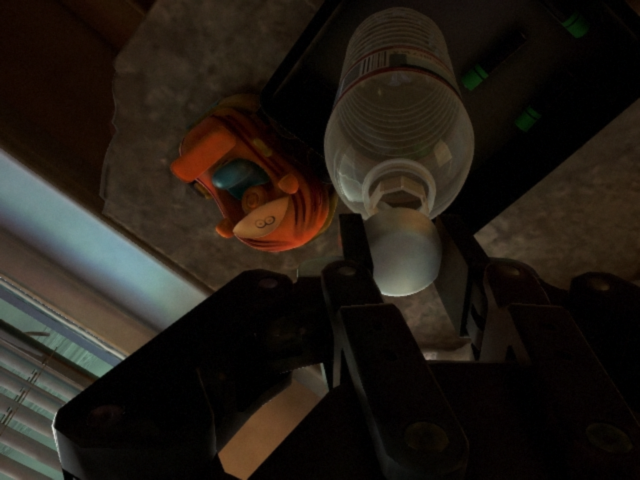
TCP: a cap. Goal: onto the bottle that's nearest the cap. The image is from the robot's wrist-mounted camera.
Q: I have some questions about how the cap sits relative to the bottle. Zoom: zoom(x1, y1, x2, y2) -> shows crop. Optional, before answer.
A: zoom(270, 110, 480, 320)
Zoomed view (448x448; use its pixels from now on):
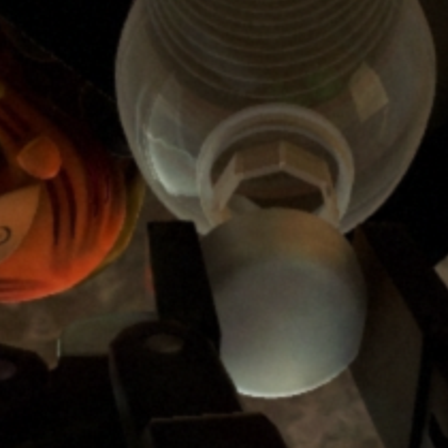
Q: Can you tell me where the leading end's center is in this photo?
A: (268, 287)
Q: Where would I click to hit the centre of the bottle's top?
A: (275, 218)
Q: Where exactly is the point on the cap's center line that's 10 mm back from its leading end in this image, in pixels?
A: (279, 324)
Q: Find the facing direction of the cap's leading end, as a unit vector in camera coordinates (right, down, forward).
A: [-0.02, -0.52, 0.85]
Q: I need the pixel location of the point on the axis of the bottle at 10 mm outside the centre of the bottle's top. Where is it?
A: (275, 250)
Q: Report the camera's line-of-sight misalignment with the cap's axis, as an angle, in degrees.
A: 33°
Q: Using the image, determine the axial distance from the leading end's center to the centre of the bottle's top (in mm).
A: 27.5 mm
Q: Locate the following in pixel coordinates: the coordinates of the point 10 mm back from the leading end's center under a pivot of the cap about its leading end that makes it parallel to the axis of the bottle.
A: (269, 328)
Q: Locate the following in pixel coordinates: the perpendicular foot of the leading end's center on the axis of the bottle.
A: (277, 315)
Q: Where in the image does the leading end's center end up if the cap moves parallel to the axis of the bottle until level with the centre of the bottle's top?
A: (267, 191)
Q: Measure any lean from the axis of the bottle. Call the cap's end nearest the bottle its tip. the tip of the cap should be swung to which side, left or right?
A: right
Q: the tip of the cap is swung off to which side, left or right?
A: left
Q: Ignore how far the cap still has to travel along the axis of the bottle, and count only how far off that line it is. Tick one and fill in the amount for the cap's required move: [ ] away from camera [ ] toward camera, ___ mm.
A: Away from camera, 5.2 mm
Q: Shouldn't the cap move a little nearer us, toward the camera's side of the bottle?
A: No
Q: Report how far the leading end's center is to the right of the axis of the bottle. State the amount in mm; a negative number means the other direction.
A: -1.2
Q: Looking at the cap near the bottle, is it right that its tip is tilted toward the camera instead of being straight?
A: No
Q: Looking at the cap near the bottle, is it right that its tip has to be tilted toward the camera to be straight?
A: Yes
